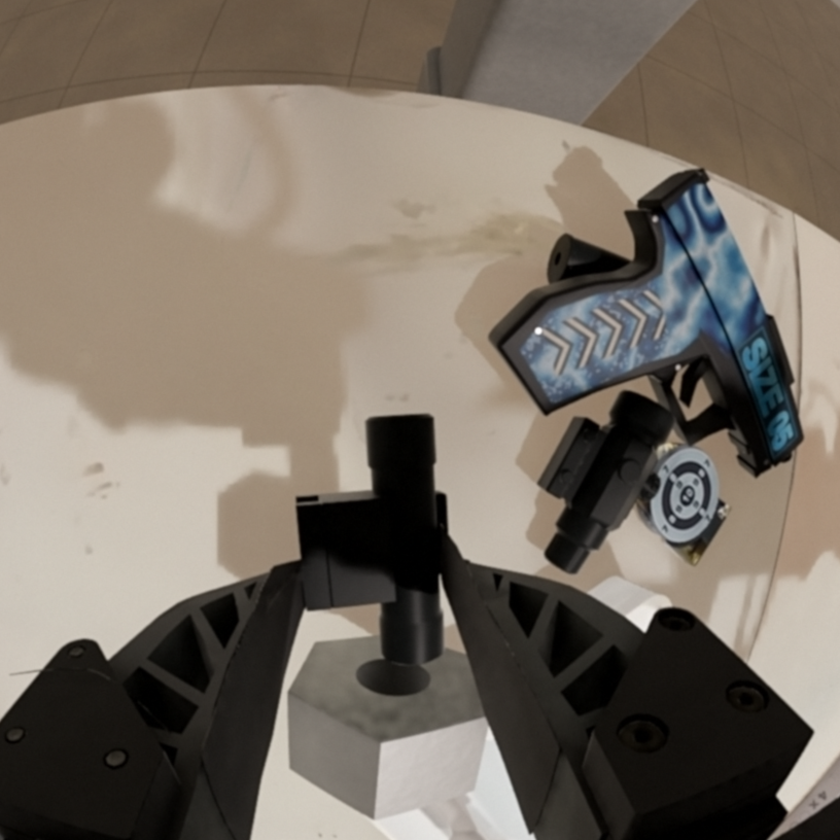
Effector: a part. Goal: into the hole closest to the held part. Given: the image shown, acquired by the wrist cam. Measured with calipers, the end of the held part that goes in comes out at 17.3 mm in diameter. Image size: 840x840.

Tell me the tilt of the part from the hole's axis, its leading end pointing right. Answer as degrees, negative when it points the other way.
8
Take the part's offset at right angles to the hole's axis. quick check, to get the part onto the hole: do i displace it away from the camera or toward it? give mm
away from the camera, 1.5 mm
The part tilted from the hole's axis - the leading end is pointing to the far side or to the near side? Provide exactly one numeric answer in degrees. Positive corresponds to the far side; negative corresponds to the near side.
-1
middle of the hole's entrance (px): (393, 676)
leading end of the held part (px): (413, 652)
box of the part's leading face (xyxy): [381, 639, 445, 667]
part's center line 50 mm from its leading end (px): (402, 471)
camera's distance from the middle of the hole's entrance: 14.0 cm
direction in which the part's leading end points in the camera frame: [0.06, 1.00, 0.04]
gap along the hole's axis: 9.2 mm
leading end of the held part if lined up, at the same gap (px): (395, 648)
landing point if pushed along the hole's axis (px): (410, 680)
